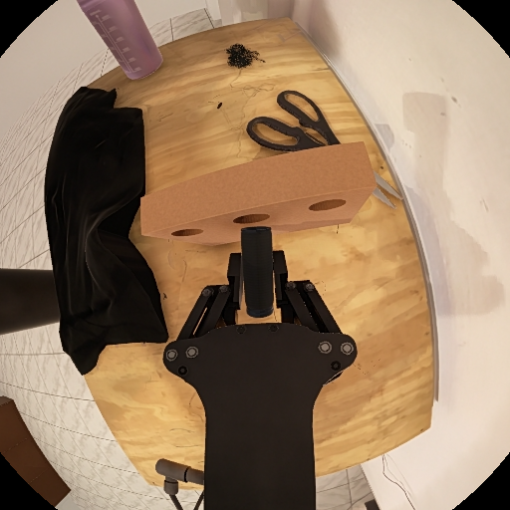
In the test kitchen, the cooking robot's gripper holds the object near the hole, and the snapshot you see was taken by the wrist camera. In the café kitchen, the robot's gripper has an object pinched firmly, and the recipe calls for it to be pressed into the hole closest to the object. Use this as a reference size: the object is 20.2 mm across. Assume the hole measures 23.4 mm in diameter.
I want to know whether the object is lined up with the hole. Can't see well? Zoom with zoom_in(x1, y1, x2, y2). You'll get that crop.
zoom_in(180, 210, 340, 370)
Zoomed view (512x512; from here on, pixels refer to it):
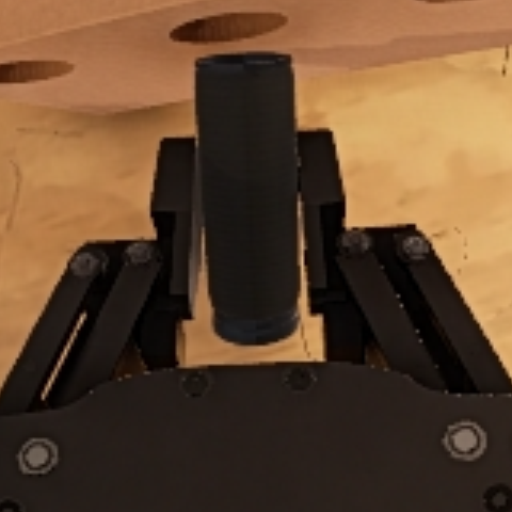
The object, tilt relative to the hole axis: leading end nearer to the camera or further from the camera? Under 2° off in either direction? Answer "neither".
Nearer
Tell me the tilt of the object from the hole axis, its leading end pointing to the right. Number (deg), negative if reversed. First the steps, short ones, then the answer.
Leading end at x=243, y=58
50 mm back along its center line: x=254, y=289
If it were straight, that would be at x=276, y=310
The difference has a component of 20.1 px to the left
At about 4.85 px/mm, that's 20.1 / 4.85 = 4.1 mm
Its tail end leans asin(4.1 / 50) = 5° that way, so its leading end points to the right
Answer: 5
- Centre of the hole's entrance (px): x=228, y=28
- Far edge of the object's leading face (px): x=243, y=52
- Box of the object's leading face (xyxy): [193, 52, 292, 65]
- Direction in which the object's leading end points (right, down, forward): [-0.05, -0.97, -0.24]
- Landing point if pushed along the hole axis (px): x=239, y=29
